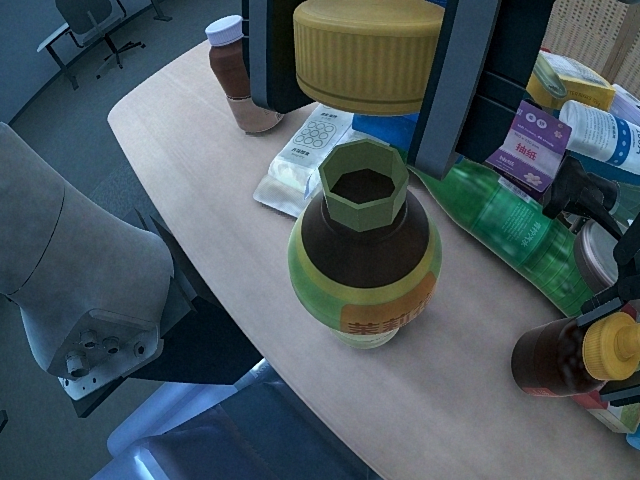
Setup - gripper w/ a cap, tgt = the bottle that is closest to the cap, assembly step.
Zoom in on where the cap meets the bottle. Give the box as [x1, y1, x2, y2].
[180, 0, 490, 310]
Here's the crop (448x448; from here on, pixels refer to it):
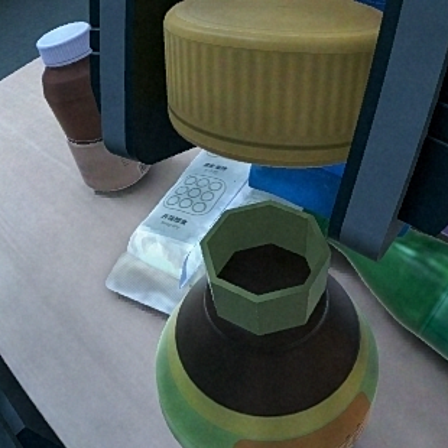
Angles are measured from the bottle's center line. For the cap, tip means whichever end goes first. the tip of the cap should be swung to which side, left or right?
right
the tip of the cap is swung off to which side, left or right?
left
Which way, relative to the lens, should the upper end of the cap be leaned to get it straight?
Toward the lens
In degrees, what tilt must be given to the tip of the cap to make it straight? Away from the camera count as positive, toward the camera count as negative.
+7°
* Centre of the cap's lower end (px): (279, 112)
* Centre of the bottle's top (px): (264, 246)
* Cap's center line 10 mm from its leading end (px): (281, 50)
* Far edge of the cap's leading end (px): (274, 73)
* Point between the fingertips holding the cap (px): (264, 139)
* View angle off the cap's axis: 63 degrees
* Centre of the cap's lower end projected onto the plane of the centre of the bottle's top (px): (281, 245)
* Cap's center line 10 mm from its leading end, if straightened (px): (277, 52)
